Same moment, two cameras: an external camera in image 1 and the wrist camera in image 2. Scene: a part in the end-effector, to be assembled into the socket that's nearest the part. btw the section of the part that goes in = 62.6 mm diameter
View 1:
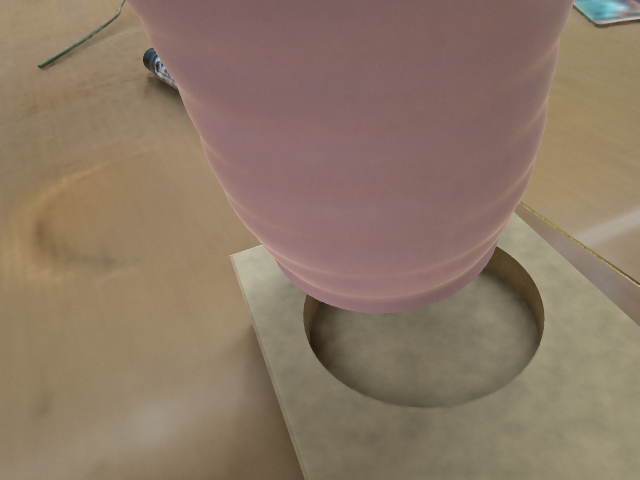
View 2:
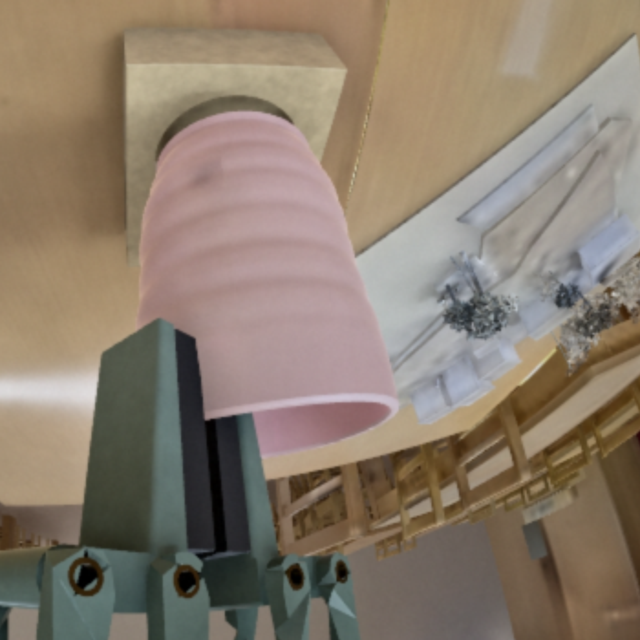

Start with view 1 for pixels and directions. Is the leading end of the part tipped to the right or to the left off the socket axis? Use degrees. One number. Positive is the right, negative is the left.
-1

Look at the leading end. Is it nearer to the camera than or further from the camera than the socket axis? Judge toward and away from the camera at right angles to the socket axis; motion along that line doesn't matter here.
Further

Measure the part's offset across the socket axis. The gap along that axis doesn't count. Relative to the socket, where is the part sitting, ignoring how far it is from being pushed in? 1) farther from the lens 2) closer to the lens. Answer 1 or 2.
1

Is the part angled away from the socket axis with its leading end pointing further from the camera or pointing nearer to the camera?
Further

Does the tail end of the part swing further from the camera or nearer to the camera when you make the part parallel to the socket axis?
Further
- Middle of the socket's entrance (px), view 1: (418, 302)
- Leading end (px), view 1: (381, 220)
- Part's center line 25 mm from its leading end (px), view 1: (376, 147)
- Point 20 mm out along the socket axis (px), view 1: (416, 249)
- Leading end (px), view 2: (233, 166)
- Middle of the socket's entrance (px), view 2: (228, 158)
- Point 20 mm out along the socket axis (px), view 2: (237, 189)
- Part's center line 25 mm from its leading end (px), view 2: (243, 218)
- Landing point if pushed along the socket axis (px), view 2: (223, 133)
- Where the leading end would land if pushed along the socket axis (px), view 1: (385, 276)

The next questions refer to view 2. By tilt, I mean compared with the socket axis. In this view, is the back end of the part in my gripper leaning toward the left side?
Yes

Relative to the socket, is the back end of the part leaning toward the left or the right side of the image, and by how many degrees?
Toward the left side, 5 degrees
